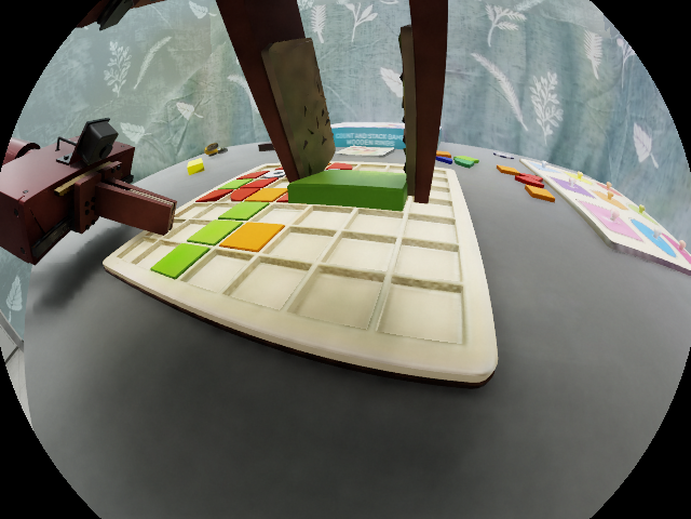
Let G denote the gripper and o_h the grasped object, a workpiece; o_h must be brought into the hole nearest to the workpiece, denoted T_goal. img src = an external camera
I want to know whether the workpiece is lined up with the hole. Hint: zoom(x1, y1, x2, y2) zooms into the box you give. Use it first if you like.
zoom(230, 130, 460, 360)
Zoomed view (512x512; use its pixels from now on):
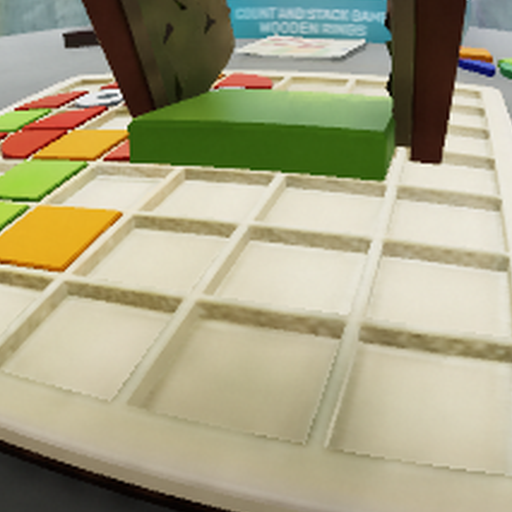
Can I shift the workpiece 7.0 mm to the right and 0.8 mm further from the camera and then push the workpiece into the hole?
Not yet. That move goes the wrong way. Swing the workpiece's top 3 degrees to the left and 7 degrees nearer to the camera, pivoting on its lower end. Move the workpiece 7.0 mm to the left and 0.8 mm further from the camera. Then slide it straight in.
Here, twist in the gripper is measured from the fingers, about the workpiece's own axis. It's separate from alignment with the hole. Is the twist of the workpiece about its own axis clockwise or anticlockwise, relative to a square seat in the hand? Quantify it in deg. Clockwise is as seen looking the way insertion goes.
Anticlockwise, 2 degrees
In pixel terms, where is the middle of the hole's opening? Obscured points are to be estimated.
(242, 362)
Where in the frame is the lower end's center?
(282, 142)
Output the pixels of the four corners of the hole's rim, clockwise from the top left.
(196, 299), (346, 323), (305, 447), (124, 404)
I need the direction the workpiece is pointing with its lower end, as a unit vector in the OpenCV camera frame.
[0.01, 0.89, 0.46]
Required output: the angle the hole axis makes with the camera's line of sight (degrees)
48 degrees
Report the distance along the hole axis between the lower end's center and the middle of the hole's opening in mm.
34.6 mm
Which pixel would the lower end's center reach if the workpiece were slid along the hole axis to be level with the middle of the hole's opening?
(288, 363)
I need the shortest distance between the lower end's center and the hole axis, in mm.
7.1 mm
